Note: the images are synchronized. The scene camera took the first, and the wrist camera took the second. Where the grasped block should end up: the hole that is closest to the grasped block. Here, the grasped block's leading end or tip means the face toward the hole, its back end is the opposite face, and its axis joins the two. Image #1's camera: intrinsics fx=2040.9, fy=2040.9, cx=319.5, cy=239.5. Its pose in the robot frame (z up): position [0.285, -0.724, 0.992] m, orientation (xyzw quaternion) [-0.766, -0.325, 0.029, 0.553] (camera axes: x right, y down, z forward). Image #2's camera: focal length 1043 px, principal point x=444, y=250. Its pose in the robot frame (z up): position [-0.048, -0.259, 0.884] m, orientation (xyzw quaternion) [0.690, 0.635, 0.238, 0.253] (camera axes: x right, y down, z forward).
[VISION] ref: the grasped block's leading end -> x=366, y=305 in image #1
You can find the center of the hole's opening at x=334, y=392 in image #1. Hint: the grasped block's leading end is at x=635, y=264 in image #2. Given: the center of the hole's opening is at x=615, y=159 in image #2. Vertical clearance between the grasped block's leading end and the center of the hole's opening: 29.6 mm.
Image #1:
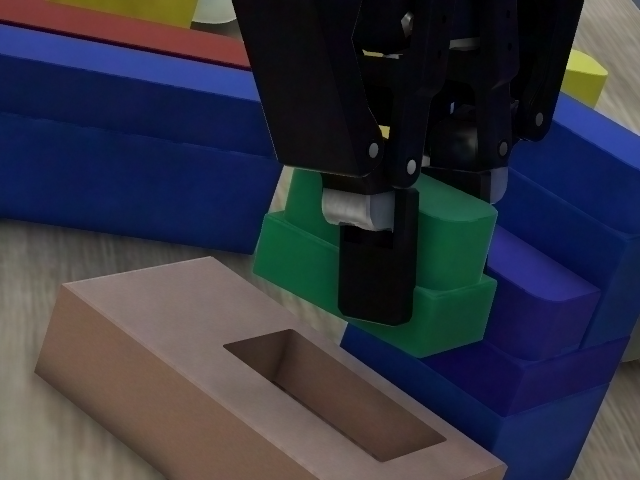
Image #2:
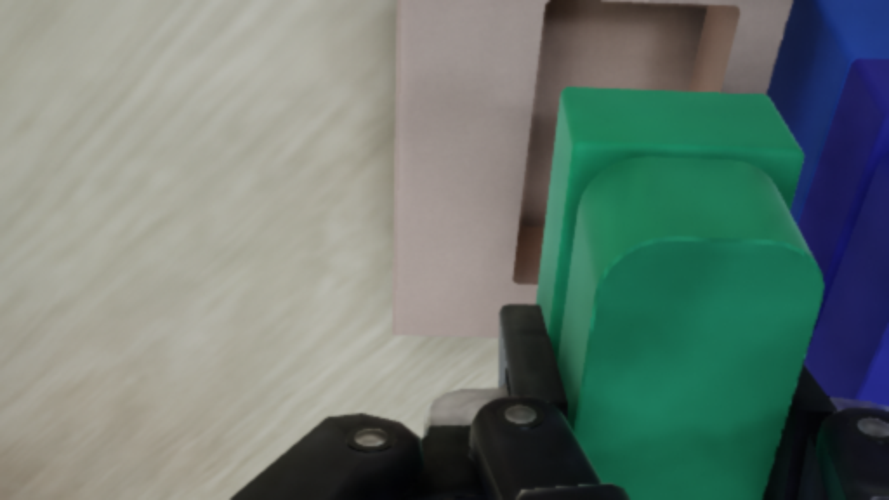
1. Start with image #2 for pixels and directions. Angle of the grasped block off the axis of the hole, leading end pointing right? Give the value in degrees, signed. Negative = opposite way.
-1
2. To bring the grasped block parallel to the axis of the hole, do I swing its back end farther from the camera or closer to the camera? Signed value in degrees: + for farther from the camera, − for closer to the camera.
7
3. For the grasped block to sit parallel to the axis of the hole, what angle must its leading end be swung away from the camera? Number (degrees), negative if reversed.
-7
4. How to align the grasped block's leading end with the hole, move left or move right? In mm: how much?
0 mm
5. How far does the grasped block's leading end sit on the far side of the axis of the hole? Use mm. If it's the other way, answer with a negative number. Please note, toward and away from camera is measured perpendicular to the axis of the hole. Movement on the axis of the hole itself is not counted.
0
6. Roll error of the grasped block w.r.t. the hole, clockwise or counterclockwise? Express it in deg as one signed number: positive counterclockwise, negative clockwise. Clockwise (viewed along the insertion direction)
0
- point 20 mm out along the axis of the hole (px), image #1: x=356, y=334
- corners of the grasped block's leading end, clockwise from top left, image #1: x=249, y=271, x=318, y=256, x=484, y=340, x=418, y=360
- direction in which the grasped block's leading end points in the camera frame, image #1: [-0.21, 0.92, 0.33]
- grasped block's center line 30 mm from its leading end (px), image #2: x=667, y=384
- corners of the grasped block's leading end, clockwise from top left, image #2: x=560, y=85, x=772, y=94, x=697, y=410, x=523, y=404
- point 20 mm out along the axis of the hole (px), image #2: x=630, y=227
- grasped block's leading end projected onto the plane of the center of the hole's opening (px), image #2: x=612, y=159
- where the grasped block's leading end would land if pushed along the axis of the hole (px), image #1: x=333, y=392
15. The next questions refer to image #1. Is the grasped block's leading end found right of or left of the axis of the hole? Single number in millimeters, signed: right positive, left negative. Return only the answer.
0
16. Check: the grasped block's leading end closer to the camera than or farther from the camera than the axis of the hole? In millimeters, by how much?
0 mm
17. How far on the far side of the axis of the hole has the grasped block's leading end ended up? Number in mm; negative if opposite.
0
